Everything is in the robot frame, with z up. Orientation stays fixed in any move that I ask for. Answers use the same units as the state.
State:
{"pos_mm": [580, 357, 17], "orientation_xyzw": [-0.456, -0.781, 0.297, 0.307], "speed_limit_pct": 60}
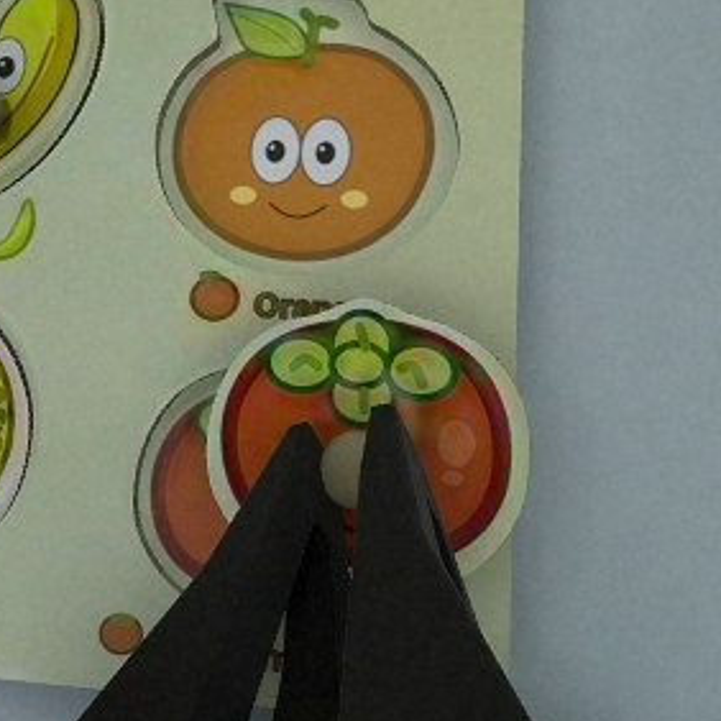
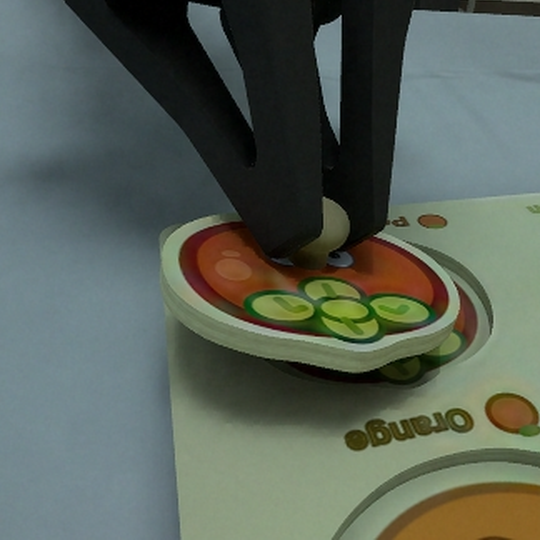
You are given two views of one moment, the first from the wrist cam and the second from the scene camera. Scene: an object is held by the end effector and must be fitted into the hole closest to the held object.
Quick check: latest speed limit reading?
60%
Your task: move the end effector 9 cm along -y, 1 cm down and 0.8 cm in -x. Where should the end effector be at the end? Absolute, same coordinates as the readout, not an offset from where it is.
[572, 267, 7]
